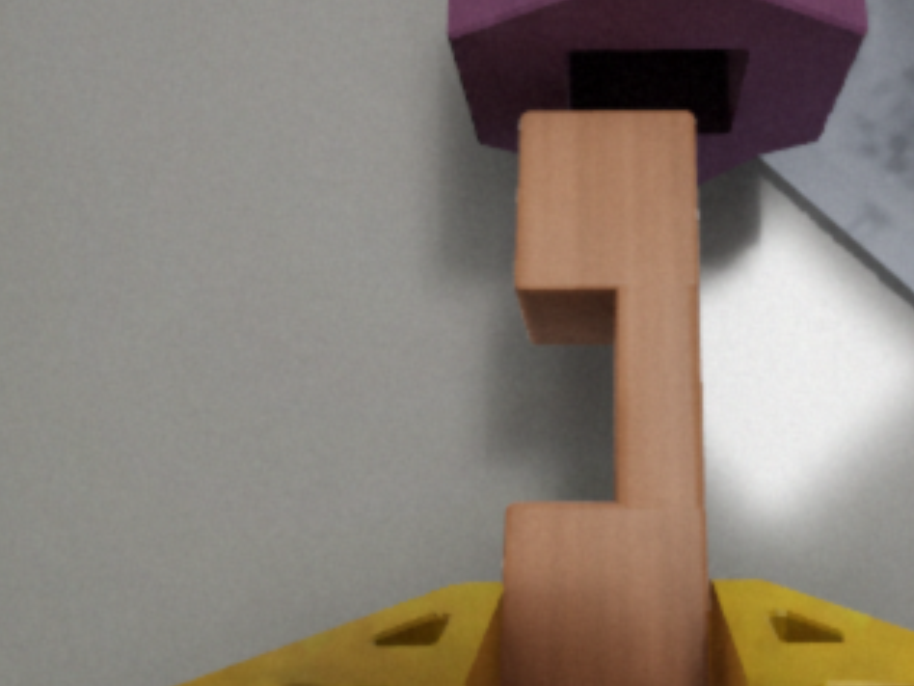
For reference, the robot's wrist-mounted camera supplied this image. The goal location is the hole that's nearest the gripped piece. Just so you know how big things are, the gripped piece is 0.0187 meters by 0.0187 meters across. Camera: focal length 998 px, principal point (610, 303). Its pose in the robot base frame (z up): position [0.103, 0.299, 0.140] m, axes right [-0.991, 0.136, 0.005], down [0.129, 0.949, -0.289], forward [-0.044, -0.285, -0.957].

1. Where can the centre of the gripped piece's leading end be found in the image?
(608, 150)

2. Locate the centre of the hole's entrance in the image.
(653, 95)

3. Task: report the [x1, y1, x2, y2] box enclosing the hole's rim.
[562, 48, 751, 135]

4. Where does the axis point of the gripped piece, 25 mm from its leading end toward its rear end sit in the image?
(607, 359)

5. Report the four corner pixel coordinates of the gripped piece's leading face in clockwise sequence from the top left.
(519, 107), (695, 106), (685, 187), (534, 187)

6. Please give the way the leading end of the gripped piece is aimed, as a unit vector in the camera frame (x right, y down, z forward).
[0.00, -0.94, 0.35]

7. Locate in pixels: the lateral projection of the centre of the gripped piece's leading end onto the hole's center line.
(654, 148)

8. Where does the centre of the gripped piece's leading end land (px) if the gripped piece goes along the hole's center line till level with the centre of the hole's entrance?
(608, 98)

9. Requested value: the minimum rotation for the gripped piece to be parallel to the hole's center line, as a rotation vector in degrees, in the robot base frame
[-3, 0, 1]

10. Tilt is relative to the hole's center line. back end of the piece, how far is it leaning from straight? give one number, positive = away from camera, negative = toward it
-3°

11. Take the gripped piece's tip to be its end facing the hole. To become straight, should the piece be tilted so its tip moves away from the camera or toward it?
It should be tilted so its tip moves toward the camera.

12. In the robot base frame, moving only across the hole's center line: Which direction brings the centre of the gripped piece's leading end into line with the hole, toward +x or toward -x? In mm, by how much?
5.2 mm -x

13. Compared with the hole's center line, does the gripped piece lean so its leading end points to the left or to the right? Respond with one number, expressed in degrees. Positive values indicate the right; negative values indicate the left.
+1

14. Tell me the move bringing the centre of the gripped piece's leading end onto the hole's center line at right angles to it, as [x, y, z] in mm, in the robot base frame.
[-5.2, 0.7, 0.5]
